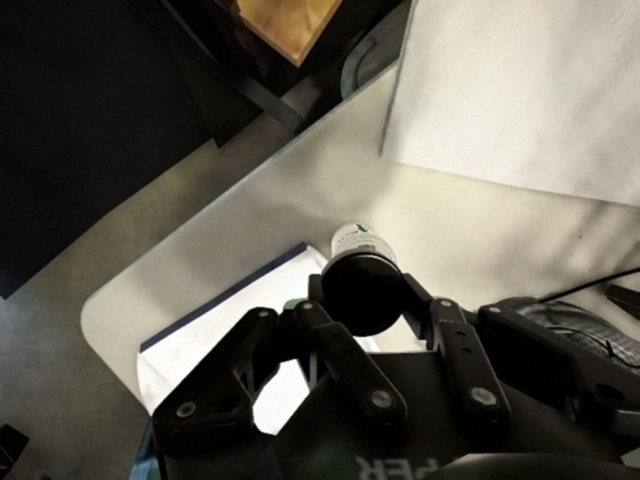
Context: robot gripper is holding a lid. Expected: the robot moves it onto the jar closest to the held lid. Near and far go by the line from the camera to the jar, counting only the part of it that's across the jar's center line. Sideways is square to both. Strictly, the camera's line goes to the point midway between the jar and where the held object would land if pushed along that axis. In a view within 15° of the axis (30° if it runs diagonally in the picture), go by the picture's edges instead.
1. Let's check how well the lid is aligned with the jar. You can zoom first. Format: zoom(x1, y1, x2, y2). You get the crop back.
zoom(260, 200, 420, 360)
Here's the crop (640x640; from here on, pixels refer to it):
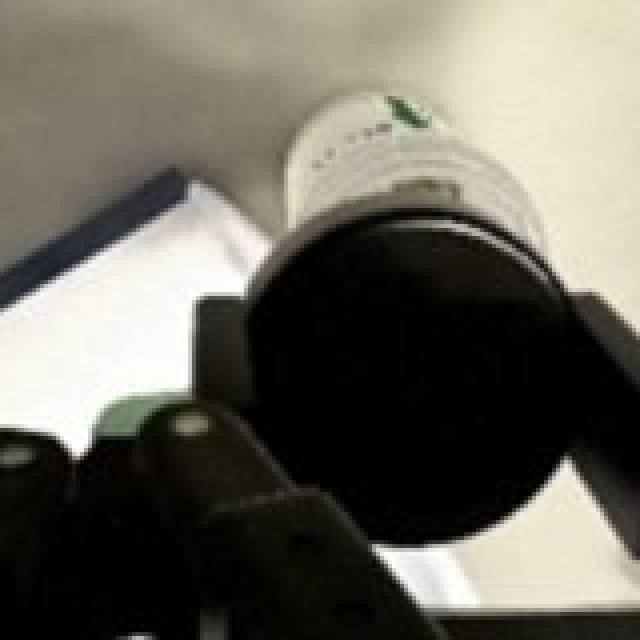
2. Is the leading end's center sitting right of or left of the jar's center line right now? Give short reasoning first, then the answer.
Leading end at (398, 353), jar at (427, 282)
Gap along the axis ≈ 28.2 mm
Pushed straight on, it lands at (379, 300)
Its miss has a component of 51.2 px left
Scale that way ≈ 5.73 px/mm
Offset = 51.2 / 5.73 = 8.9 mm
=> left
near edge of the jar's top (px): (380, 170)
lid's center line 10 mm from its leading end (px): (409, 376)
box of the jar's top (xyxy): [305, 161, 551, 399]
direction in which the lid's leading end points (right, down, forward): [-0.02, -0.16, 0.99]
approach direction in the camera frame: [0.03, -0.16, 0.99]
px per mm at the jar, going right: 5.8
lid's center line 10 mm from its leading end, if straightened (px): (405, 377)
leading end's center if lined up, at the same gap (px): (454, 333)
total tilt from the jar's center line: 3°
